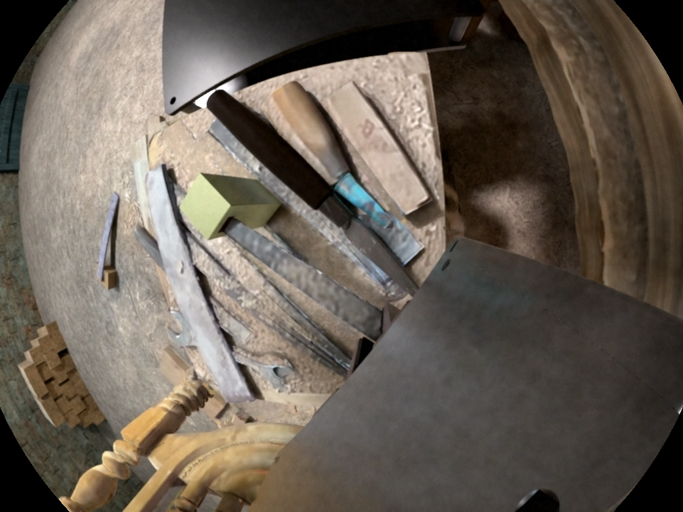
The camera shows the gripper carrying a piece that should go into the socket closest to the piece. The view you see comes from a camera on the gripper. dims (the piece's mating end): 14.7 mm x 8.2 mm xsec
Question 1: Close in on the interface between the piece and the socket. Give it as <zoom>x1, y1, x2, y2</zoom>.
<zoom>210, 200, 310, 300</zoom>
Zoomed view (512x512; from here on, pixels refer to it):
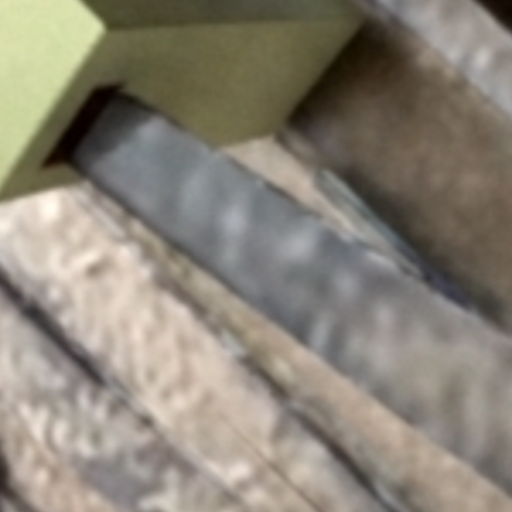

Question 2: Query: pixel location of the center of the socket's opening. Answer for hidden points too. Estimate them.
[82, 125]

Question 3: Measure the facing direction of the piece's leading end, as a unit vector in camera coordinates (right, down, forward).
[-0.84, -0.54, 0.05]

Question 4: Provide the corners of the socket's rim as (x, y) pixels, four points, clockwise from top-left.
[93, 88], [126, 83], [73, 161], [38, 168]

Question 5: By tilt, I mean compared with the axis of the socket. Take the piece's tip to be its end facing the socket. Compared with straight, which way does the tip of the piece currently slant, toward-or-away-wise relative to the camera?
Away from the camera

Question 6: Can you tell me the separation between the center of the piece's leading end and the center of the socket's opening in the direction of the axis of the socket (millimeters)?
2.3 mm

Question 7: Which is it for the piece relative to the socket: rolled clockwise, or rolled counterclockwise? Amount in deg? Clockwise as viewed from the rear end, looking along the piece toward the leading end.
clockwise, 14°

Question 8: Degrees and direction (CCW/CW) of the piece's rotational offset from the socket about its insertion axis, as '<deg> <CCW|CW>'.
14 CW

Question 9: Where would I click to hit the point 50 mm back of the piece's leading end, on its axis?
[368, 314]

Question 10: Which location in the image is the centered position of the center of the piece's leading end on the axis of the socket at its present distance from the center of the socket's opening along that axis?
[92, 136]

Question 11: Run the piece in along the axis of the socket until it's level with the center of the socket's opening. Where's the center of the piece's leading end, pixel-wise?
[89, 117]

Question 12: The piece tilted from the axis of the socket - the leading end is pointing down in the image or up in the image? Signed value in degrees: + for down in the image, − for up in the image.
10
